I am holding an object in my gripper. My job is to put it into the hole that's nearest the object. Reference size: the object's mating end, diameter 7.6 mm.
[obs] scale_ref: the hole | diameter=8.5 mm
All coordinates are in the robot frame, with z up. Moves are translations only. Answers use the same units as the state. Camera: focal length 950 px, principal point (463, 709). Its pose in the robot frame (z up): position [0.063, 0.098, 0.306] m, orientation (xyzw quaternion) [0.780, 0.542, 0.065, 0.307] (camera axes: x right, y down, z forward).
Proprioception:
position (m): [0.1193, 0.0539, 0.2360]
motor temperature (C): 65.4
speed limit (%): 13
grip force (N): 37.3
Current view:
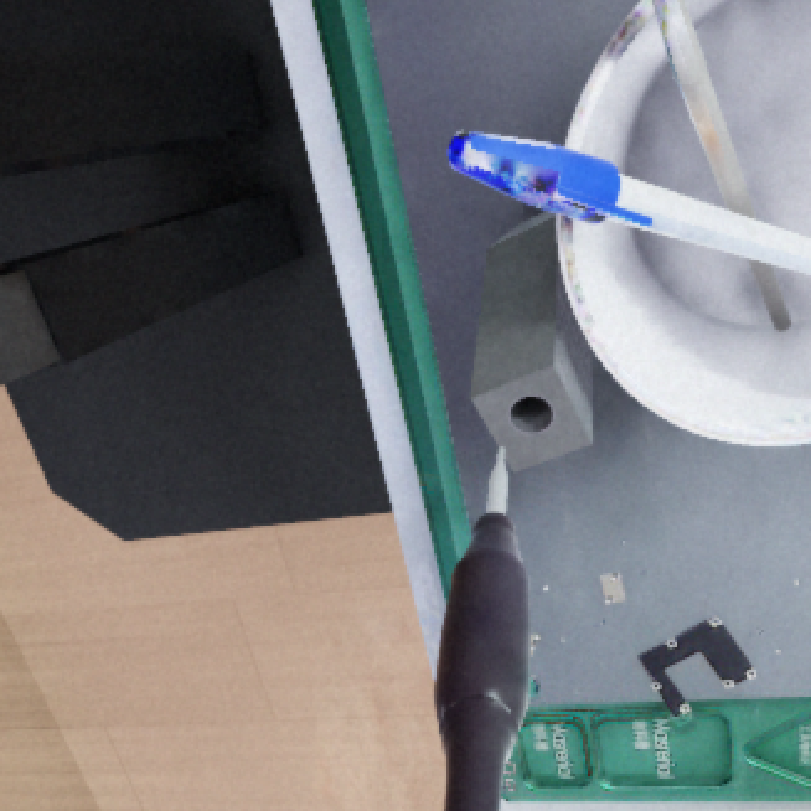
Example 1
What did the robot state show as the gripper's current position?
[0.1193, 0.0539, 0.2360]
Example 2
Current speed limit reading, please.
13%
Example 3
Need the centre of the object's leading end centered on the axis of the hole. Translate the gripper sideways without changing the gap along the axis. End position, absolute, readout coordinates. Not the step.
[0.1194, 0.0601, 0.2360]
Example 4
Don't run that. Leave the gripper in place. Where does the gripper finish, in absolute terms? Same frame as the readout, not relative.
[0.1193, 0.0539, 0.2360]
